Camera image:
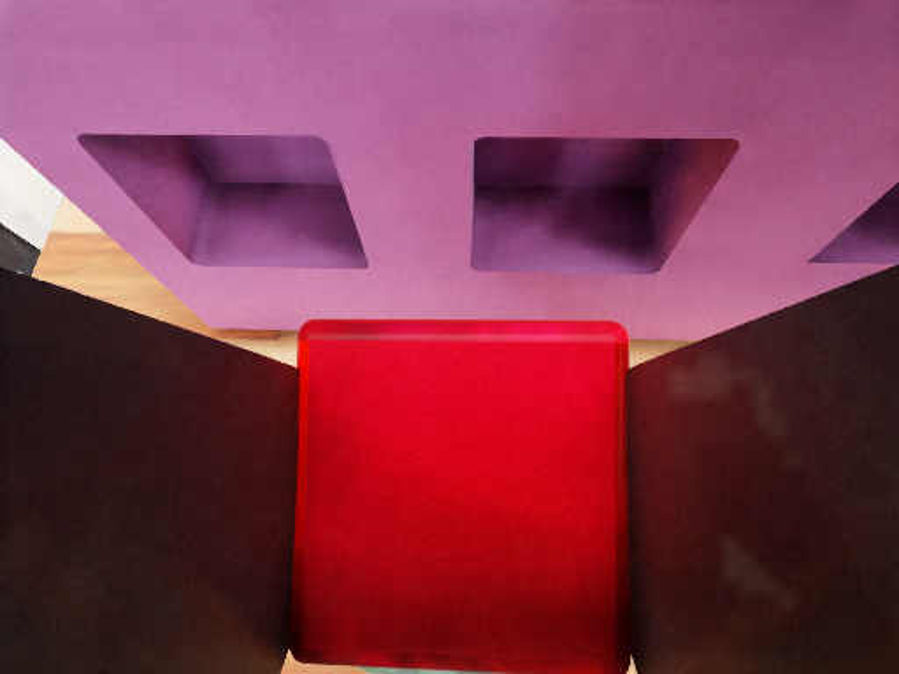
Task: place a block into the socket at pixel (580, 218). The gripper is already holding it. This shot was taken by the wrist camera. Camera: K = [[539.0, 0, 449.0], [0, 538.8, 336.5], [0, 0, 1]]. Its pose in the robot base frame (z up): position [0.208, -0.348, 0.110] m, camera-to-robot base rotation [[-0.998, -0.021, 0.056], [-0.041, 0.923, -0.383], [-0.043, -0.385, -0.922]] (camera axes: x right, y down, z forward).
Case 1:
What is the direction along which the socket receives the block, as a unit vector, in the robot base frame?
[0.00, -1.00, 0.00]
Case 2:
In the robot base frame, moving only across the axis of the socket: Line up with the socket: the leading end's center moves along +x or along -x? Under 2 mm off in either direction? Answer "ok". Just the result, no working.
-x
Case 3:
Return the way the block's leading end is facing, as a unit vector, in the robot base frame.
[0.01, -0.94, 0.33]
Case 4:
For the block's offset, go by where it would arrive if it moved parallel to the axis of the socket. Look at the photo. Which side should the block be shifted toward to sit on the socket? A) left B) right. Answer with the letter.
B
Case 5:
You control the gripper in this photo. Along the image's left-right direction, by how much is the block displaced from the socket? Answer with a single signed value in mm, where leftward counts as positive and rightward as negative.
+15 mm
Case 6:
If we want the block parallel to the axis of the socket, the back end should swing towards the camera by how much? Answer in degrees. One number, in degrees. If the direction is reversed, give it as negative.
19.2
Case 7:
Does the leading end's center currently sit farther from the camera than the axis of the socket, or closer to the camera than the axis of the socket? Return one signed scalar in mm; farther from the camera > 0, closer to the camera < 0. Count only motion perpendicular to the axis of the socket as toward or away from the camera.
-11
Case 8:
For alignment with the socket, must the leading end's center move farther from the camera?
Yes
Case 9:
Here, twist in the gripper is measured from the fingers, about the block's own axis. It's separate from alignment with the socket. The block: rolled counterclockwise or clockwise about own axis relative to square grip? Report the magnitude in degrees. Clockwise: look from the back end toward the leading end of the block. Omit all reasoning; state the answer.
0.7 degrees counterclockwise
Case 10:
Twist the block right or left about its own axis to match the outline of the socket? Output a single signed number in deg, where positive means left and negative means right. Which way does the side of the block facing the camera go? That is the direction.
-1.2
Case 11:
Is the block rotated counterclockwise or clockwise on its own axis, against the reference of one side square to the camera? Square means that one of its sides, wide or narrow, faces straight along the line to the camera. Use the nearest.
Counterclockwise
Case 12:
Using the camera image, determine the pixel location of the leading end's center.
(465, 329)
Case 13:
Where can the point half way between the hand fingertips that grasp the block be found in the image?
(454, 418)
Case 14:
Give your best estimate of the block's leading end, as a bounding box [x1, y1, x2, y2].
[292, 316, 633, 338]
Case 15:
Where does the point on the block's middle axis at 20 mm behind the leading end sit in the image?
(463, 510)
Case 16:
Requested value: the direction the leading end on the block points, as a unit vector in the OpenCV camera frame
[0.01, -1.00, 0.06]
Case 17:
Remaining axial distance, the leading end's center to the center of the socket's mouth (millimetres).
22 mm
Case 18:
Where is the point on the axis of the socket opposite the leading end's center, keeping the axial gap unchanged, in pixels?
(589, 362)
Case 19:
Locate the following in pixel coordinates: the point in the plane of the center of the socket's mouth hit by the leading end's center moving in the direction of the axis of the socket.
(470, 172)
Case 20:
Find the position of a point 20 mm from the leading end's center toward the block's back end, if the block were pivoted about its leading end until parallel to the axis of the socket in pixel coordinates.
(459, 516)
